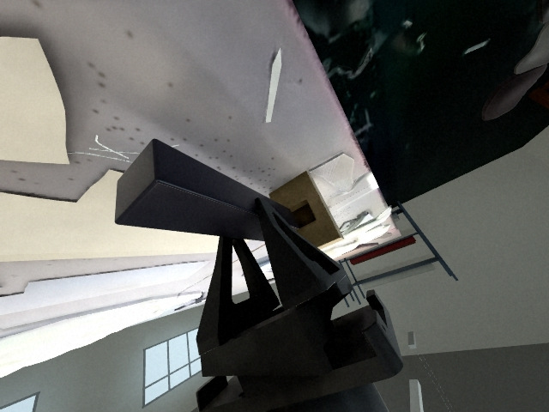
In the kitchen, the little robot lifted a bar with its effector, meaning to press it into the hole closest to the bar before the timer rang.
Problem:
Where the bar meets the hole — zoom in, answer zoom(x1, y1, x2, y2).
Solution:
zoom(180, 160, 330, 310)
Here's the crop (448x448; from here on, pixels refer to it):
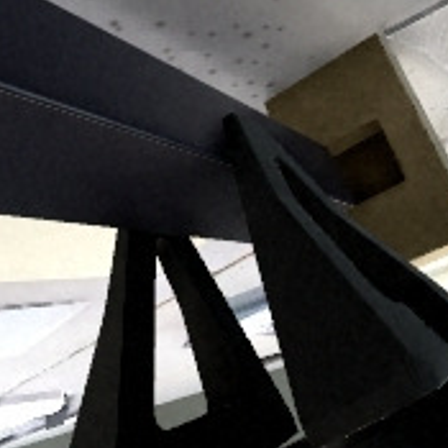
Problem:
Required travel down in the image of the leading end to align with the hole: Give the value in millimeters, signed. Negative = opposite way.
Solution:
-16.6
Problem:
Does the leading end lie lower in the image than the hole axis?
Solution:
Yes
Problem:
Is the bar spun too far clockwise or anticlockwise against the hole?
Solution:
anticlockwise
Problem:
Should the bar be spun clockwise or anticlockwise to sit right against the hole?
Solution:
clockwise
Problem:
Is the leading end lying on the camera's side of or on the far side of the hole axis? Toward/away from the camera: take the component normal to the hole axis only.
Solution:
Far side
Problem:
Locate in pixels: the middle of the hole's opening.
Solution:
[351, 169]
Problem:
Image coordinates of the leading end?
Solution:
[306, 197]
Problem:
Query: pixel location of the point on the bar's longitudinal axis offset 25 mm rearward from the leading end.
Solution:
[273, 187]
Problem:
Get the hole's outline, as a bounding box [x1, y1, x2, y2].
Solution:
[302, 117, 407, 220]
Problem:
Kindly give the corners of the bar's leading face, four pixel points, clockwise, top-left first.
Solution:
[260, 190], [328, 145], [358, 205], [284, 249]
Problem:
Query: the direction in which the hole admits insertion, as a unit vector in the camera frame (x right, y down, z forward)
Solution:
[0.50, 0.24, 0.83]
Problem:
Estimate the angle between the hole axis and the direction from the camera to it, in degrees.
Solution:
25
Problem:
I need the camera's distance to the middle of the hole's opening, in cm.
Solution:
19.8 cm
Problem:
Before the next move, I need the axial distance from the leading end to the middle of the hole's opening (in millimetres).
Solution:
6.2
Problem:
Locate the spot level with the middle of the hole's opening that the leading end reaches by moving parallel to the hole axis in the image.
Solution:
[313, 199]
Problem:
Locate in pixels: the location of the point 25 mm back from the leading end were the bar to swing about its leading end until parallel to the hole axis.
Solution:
[273, 187]
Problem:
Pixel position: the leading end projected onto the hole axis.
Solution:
[345, 166]
